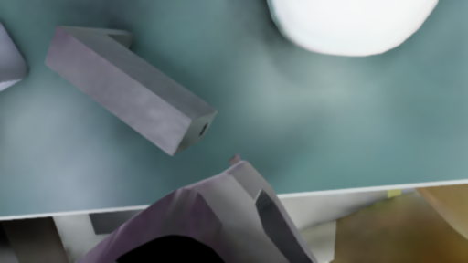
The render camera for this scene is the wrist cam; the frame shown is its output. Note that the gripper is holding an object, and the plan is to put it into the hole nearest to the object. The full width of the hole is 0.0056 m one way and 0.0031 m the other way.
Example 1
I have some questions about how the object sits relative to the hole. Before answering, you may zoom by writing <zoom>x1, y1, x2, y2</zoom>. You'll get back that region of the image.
<zoom>170, 90, 270, 190</zoom>
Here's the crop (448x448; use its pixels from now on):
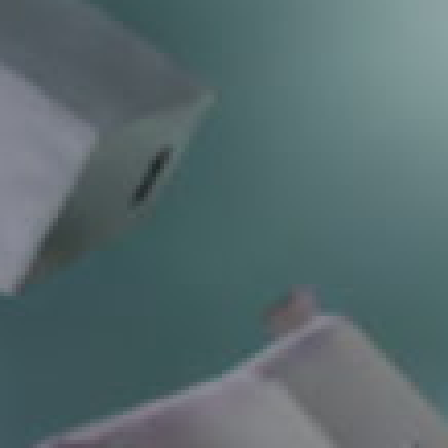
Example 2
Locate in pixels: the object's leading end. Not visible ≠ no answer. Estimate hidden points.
(285, 299)
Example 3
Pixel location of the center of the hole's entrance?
(151, 176)
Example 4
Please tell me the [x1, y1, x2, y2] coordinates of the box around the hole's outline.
[129, 145, 172, 206]
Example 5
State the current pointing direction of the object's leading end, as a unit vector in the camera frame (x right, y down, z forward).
[-0.53, -0.80, 0.27]
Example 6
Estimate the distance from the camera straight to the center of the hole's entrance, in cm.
10.1 cm
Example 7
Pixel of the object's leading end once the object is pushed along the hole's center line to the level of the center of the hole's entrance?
(143, 200)
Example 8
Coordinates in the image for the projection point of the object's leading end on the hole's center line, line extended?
(296, 277)
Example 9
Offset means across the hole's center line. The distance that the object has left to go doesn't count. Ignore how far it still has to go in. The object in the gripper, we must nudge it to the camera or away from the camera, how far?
To the camera, 2.7 mm.
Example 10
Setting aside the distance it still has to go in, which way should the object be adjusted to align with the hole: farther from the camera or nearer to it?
Nearer
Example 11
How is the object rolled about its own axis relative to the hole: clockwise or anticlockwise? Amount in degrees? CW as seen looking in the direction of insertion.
Unclear from this view: probably between 6° clockwise and 25° anticlockwise. A closer look or another angle would help.
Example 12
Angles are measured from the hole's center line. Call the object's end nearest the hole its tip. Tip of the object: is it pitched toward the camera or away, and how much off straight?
Away, 8°
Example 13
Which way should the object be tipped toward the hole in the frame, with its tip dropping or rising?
dropping
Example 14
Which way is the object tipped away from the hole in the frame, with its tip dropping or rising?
rising
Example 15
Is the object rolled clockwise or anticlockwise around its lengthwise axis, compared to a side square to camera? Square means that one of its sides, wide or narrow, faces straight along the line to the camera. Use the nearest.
Anticlockwise
